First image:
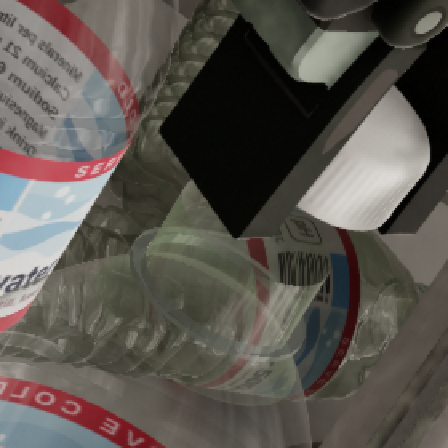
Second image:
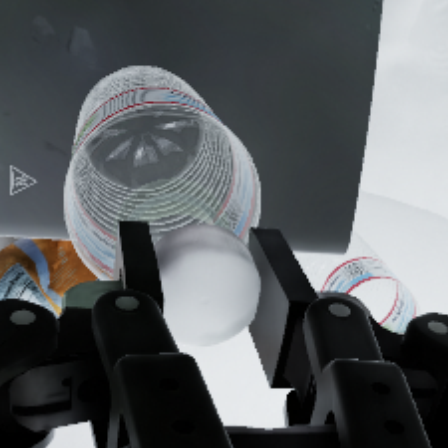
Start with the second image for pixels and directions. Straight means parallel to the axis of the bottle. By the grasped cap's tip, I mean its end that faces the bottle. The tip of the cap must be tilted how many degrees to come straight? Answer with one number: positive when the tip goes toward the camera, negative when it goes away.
-7°
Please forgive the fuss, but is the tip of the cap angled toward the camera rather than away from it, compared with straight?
Yes
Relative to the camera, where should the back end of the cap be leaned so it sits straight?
Toward the camera
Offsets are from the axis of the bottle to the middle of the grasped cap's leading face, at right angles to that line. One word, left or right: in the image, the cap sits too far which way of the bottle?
right
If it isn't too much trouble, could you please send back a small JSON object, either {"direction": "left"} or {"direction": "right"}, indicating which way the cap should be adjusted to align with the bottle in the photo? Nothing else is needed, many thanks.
{"direction": "left"}
